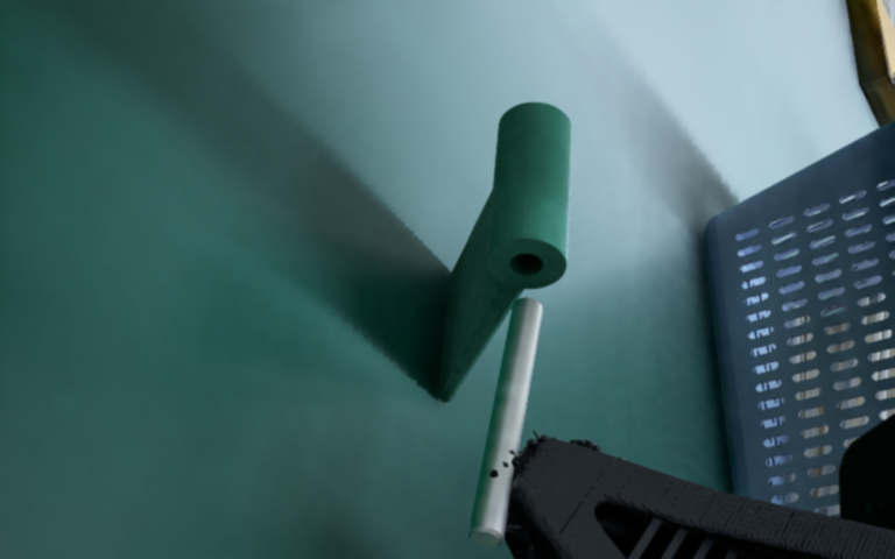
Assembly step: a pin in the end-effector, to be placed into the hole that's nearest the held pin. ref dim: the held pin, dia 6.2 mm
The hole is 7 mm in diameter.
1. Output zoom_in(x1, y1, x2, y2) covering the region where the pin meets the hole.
zoom_in(420, 230, 640, 450)
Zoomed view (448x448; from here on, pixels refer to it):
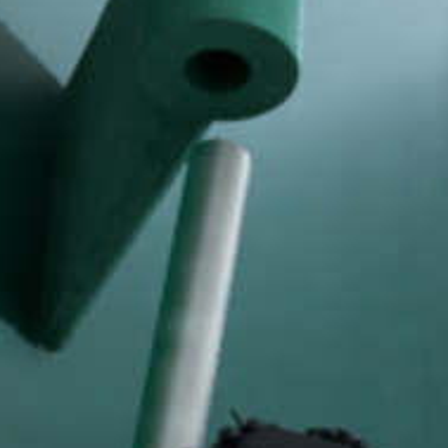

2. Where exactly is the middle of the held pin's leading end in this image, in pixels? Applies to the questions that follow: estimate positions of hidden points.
[221, 155]

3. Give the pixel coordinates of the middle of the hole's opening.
[217, 71]

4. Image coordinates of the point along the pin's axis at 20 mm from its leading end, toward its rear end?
[192, 311]

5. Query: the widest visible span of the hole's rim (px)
69

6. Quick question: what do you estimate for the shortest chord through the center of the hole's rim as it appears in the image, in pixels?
43

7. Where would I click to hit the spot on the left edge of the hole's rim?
[182, 69]

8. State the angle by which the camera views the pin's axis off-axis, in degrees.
48

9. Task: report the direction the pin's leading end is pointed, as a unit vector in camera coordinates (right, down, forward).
[0.18, -0.72, 0.67]

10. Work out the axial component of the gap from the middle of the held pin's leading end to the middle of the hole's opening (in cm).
0.75

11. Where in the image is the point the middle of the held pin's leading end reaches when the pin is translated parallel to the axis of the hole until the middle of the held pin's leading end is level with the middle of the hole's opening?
[224, 96]

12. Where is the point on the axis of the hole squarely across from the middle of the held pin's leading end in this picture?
[214, 129]

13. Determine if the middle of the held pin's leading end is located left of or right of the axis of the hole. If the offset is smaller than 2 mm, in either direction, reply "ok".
ok

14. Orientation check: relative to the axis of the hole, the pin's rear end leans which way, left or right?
Left

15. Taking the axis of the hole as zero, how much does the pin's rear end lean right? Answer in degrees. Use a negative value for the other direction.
-5

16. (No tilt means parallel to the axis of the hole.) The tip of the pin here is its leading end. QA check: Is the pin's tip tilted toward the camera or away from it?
The tip is tilted 4° away from the camera.

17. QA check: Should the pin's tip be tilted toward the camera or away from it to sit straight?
The tip should be tilted 4° toward the camera.

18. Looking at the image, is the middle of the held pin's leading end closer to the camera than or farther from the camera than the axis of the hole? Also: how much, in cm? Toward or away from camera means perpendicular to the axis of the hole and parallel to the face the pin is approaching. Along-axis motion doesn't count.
0.40 cm farther
